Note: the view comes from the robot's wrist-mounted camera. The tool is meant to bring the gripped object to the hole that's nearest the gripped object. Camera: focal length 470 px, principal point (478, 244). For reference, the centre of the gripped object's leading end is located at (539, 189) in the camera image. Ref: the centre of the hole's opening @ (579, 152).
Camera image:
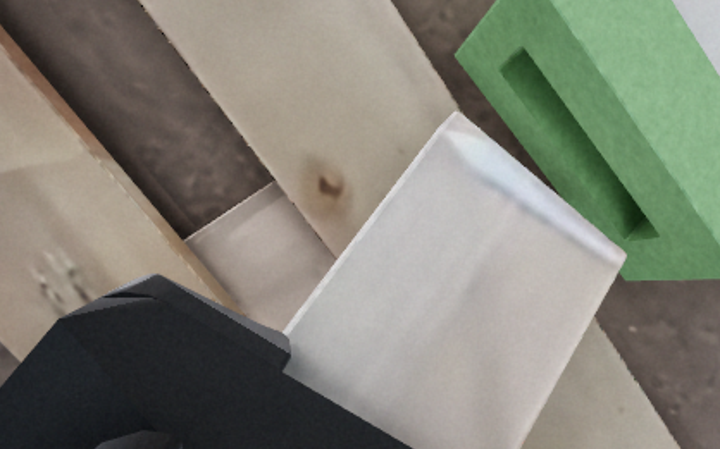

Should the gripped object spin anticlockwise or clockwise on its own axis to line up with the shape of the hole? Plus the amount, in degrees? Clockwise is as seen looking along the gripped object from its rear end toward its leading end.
0°
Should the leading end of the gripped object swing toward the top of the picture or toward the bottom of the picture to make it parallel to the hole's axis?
Down
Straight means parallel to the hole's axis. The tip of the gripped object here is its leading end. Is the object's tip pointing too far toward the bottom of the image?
No
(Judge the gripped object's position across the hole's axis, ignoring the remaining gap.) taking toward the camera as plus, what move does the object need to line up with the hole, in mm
+2.2 mm
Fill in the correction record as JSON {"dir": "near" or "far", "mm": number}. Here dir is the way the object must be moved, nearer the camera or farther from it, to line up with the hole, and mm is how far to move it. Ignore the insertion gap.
{"dir": "near", "mm": 2.2}
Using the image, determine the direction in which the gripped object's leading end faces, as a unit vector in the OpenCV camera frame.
[0.53, -0.80, 0.29]
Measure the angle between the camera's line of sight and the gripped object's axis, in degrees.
64
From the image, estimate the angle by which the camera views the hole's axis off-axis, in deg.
53
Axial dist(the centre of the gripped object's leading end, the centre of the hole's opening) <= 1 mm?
No
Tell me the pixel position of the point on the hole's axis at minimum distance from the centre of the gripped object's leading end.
(542, 188)
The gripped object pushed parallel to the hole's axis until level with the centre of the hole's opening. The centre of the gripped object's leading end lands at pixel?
(575, 154)
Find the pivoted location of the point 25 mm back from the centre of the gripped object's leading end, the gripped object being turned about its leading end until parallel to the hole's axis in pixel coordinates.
(491, 236)
